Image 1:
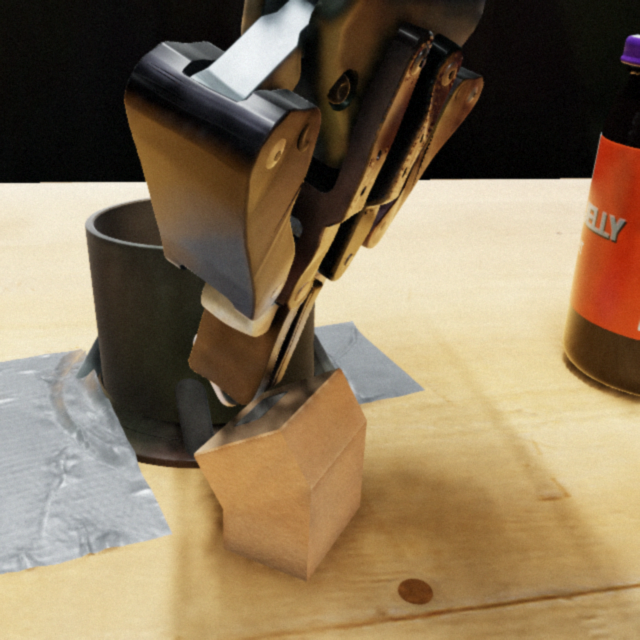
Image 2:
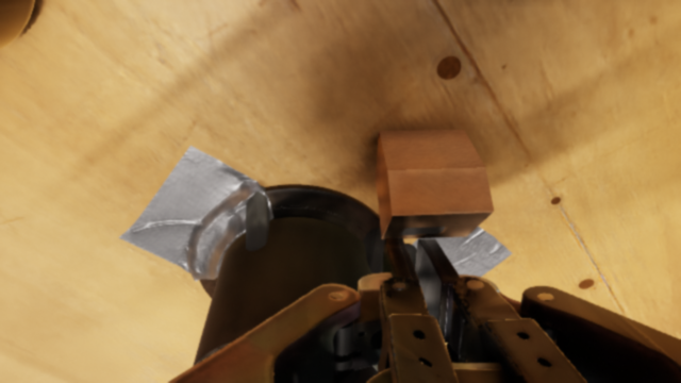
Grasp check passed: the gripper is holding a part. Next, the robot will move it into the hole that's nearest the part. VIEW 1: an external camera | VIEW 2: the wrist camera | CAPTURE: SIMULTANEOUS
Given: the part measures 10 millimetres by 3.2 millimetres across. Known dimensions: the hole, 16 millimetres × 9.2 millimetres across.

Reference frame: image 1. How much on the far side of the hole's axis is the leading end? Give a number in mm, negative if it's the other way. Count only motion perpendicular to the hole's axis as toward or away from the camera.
12
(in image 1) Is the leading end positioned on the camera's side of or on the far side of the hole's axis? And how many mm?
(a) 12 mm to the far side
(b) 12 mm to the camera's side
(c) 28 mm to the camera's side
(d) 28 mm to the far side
a
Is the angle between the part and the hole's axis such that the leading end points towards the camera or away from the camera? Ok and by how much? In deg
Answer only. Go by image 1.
Towards, 3°
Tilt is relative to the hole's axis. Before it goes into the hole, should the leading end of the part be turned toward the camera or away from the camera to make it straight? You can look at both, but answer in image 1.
away
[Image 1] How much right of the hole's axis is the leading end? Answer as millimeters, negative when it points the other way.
-5
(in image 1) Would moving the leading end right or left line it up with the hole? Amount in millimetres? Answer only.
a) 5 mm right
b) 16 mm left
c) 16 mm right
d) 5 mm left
a
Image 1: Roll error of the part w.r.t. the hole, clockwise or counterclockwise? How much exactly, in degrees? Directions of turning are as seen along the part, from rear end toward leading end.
Clockwise, 13°
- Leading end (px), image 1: (239, 403)
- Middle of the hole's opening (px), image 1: (261, 408)
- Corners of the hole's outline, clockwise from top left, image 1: (234, 425), (263, 399), (287, 391), (259, 418)
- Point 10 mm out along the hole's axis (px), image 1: (245, 377)
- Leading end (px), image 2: (405, 243)
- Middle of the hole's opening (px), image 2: (423, 231)
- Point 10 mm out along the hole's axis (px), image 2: (426, 256)
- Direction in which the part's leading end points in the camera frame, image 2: [0.01, -0.93, 0.37]
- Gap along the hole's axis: 2 mm
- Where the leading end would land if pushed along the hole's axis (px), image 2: (404, 239)
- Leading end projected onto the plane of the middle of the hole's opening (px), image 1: (242, 408)
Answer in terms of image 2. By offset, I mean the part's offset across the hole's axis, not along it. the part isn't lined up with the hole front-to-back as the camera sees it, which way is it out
back, away from the camera
